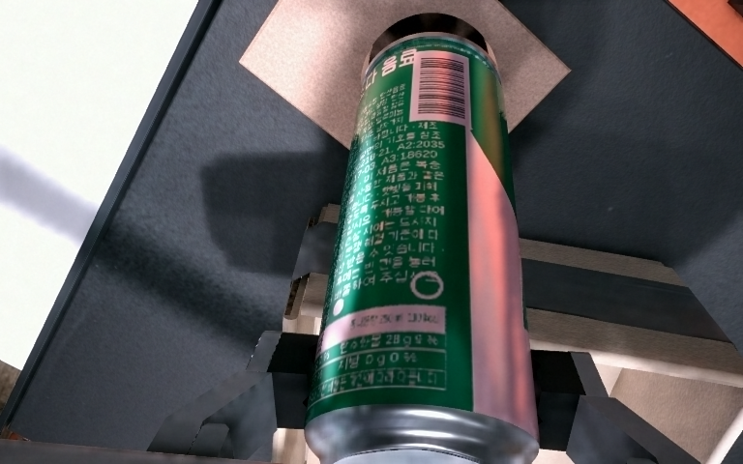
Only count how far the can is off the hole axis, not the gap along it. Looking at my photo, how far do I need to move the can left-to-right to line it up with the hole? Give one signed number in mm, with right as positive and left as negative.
-1 mm
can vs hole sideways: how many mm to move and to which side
1 mm, left
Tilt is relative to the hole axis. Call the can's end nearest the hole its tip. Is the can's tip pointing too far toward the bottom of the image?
No
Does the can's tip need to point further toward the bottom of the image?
Yes
